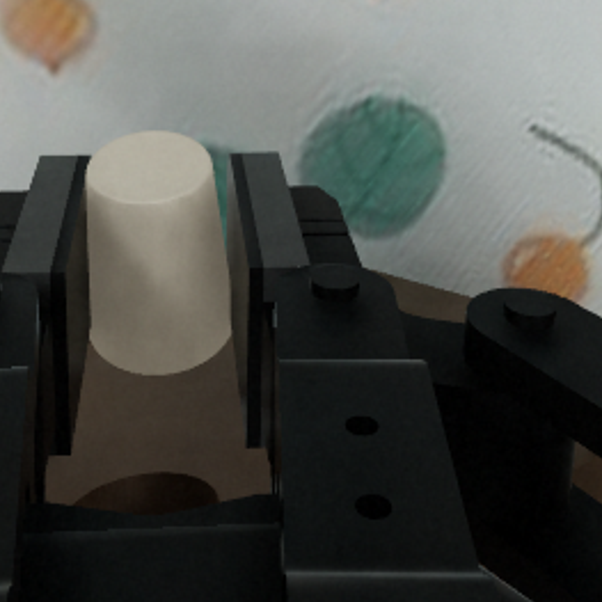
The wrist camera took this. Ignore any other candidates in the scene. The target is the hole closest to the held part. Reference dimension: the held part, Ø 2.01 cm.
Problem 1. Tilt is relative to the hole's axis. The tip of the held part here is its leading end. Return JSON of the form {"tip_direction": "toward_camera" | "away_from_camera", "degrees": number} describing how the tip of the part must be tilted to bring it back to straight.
{"tip_direction": "toward_camera", "degrees": 24}

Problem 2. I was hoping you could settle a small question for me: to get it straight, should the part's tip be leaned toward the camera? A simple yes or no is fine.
Yes

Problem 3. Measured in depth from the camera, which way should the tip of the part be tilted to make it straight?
Toward the camera

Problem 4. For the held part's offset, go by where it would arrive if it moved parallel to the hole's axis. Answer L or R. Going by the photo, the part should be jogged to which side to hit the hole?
L
